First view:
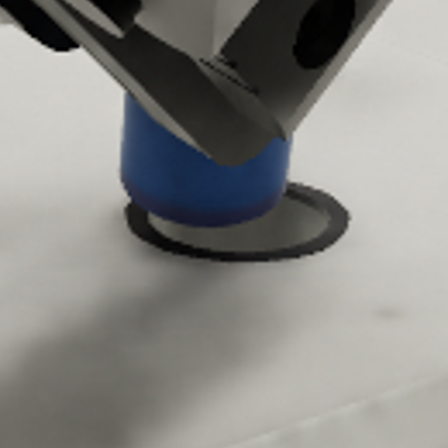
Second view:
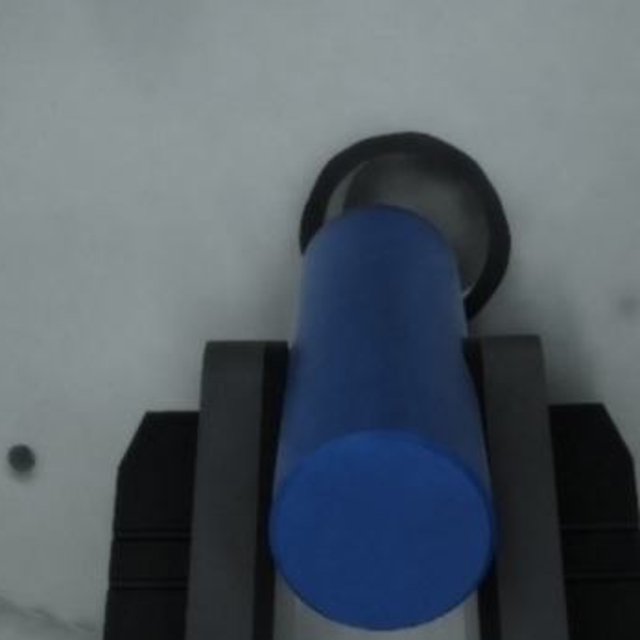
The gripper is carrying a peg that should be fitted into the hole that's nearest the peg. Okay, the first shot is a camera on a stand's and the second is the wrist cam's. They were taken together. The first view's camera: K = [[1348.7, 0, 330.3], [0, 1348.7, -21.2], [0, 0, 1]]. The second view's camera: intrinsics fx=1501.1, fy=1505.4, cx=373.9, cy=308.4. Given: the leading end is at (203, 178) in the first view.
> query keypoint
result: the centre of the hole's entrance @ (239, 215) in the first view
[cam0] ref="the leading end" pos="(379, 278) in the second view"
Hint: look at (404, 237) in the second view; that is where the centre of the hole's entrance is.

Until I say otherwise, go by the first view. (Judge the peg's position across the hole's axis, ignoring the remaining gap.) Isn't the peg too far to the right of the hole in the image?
No
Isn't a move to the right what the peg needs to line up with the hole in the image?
Yes
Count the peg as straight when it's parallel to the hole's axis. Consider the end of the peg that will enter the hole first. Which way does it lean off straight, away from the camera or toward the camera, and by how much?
Away from the camera, 15°
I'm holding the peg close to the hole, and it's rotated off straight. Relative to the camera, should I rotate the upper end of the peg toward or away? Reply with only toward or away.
away
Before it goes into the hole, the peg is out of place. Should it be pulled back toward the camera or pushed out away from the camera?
Pushed out
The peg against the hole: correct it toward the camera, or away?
away
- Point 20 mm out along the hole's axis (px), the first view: (247, 15)
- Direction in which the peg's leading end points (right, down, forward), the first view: [-0.13, 0.88, 0.46]
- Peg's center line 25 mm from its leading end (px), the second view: (379, 383)
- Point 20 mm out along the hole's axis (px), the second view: (356, 279)
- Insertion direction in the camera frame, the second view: [0.24, -0.24, 0.94]
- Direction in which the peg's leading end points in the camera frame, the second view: [0.00, -0.38, 0.93]
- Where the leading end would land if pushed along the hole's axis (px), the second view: (388, 269)
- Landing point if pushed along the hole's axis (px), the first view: (201, 219)
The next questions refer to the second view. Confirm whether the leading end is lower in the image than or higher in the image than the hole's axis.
Lower
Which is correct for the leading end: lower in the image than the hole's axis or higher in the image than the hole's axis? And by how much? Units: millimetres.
3.5 mm lower
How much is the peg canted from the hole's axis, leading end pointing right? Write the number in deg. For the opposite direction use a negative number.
-13
